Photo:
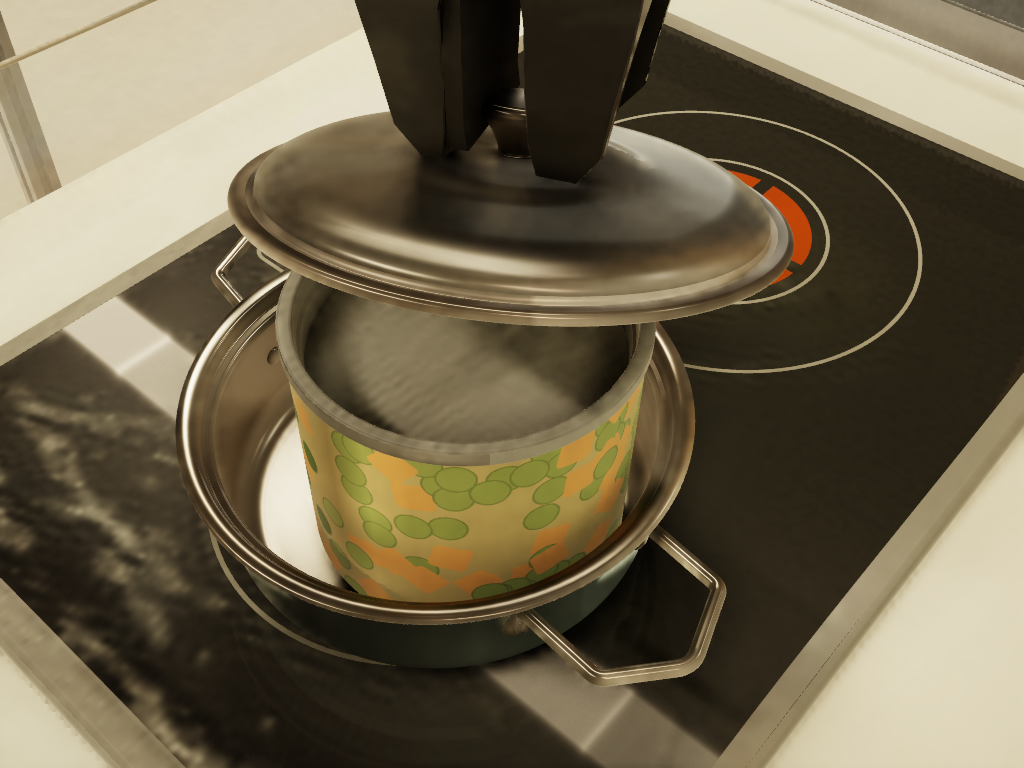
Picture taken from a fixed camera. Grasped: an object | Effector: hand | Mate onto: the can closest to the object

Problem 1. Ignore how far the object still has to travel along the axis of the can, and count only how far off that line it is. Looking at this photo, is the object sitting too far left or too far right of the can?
It's sitting too far right.

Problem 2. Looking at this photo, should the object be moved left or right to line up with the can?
It should be moved left.

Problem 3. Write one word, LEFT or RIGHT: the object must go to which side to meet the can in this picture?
LEFT

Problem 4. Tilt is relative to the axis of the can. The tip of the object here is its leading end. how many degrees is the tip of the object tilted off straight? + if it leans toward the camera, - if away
+19°

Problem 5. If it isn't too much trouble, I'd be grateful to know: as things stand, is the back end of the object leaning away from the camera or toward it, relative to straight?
Away

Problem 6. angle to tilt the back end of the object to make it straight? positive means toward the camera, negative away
+19°

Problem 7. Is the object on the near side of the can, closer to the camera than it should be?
No

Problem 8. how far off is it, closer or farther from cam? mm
farther, 2 mm

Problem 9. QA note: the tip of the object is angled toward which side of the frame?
Left

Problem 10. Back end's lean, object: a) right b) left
a

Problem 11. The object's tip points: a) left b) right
a
